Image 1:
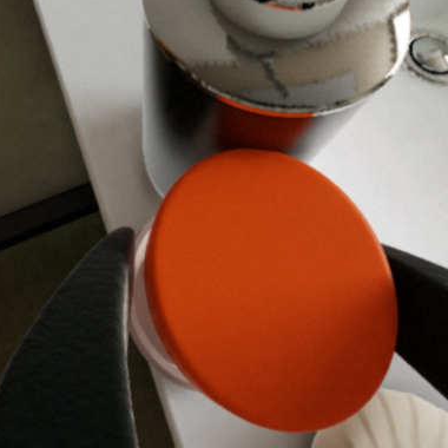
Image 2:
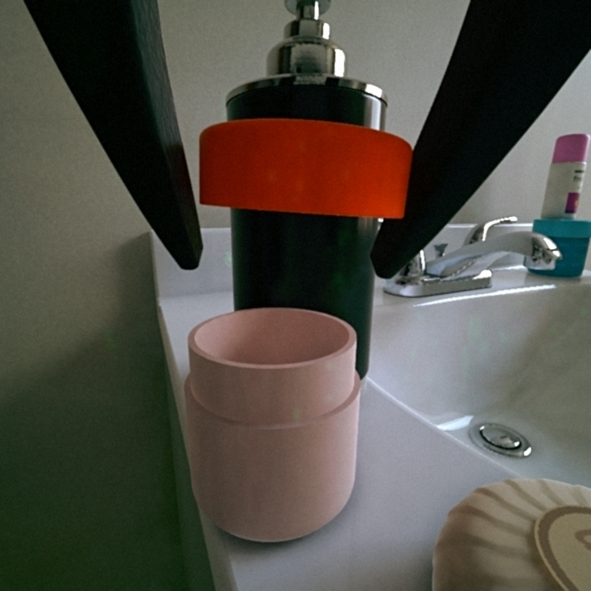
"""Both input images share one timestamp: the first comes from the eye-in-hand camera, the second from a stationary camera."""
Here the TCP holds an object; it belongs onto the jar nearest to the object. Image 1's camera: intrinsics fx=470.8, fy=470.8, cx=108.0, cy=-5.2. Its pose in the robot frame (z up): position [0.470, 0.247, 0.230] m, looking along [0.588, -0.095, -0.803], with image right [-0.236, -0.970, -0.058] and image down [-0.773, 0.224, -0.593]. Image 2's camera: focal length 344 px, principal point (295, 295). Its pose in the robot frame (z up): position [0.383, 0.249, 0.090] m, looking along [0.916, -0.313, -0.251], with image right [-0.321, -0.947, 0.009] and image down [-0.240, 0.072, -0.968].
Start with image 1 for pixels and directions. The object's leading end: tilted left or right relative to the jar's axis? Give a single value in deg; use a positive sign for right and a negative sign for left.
-3
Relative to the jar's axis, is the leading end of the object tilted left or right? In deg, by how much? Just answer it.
left, 3°
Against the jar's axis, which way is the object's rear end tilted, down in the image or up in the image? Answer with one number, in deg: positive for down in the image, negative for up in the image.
0
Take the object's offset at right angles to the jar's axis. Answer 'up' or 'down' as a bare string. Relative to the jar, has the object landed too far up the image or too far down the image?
down
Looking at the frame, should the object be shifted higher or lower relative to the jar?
Higher
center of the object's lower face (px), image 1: (251, 276)
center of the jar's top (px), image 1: (204, 285)
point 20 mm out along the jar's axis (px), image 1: (211, 278)
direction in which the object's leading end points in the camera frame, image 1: [0.00, 0.59, 0.81]
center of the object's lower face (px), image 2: (301, 210)
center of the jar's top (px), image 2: (273, 331)
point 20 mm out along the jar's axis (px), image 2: (272, 266)
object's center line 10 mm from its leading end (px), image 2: (303, 173)
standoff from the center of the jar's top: 35.9 mm
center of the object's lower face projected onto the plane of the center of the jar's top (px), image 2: (299, 331)
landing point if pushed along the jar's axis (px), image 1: (230, 289)
